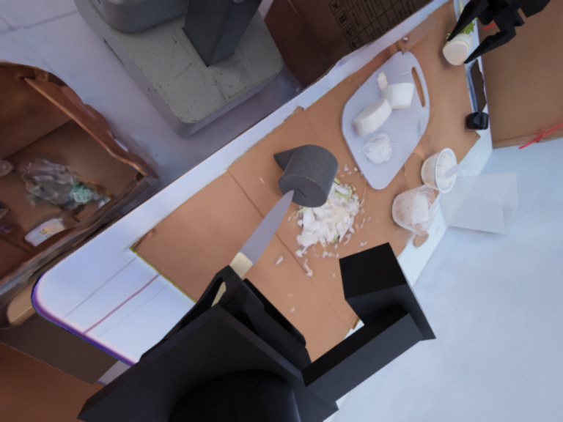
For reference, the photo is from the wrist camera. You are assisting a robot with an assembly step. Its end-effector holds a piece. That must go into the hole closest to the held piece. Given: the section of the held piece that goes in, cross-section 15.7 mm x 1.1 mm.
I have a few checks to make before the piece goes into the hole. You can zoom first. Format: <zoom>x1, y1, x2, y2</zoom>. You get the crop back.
<zoom>250, 170, 350, 270</zoom>
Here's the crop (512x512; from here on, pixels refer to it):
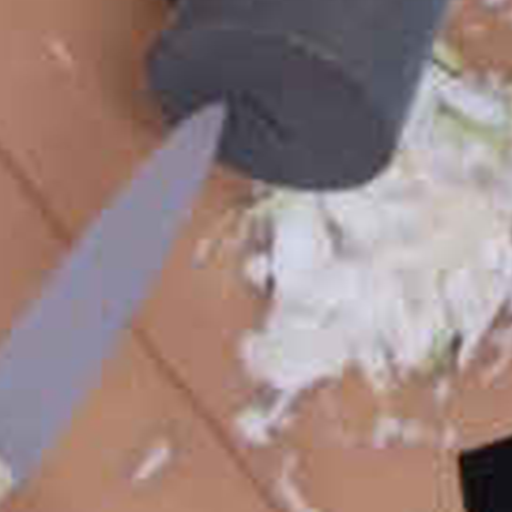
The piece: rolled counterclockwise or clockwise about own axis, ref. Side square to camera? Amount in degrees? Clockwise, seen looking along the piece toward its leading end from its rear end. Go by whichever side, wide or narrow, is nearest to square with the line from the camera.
Clockwise, 28 deg
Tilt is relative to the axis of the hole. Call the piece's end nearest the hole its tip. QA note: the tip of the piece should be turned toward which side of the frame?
Left
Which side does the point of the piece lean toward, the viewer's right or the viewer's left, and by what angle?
The viewer's right, 7°
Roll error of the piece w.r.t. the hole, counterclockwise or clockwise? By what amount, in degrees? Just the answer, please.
0 deg
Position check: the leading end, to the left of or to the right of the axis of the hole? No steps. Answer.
Left
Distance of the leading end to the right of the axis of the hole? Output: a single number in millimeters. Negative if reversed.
-10.5
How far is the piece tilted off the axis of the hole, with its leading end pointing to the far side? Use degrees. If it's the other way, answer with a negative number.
6
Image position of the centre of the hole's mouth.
(266, 116)
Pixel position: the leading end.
(223, 104)
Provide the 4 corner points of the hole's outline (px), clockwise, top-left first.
(242, 95), (247, 93), (289, 136), (283, 137)
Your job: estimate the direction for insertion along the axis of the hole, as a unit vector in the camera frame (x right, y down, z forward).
[0.39, -0.81, 0.44]
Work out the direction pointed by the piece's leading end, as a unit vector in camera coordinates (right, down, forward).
[0.48, -0.71, 0.52]
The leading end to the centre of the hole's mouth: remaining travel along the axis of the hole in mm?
3.4 mm
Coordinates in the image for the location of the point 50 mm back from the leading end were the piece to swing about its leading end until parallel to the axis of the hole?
(139, 278)
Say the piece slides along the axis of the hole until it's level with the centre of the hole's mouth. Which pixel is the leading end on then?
(228, 93)
